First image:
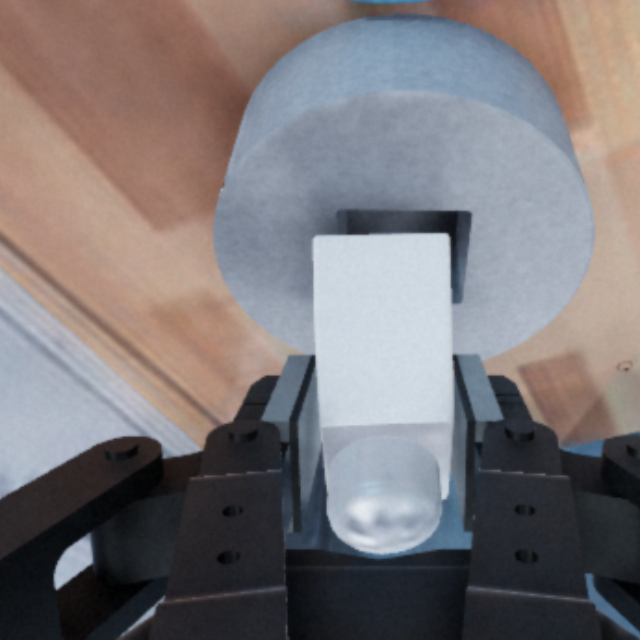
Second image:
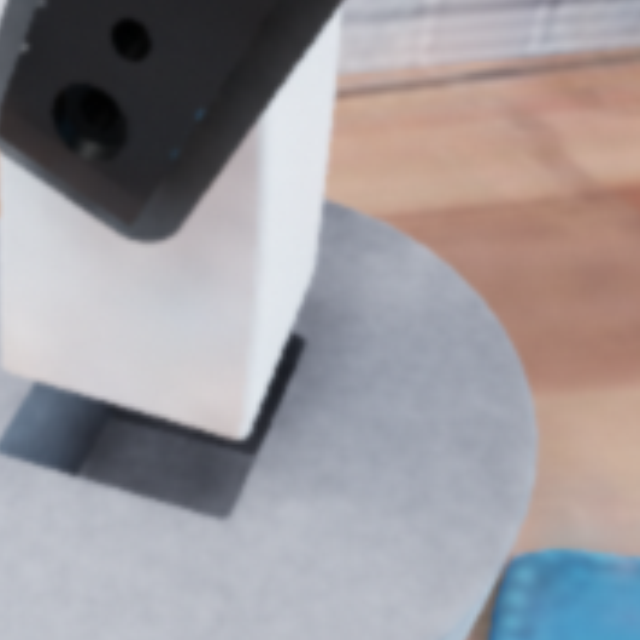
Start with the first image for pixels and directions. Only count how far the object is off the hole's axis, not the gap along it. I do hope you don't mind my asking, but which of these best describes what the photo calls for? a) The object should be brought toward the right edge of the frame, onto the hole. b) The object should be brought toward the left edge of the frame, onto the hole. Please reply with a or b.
a
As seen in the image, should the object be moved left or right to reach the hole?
Right
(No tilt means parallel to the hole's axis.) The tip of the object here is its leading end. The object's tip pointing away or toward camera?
away
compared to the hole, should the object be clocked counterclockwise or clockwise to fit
clockwise
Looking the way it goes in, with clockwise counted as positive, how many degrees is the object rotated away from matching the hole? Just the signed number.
-2.0
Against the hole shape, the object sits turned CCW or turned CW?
CCW
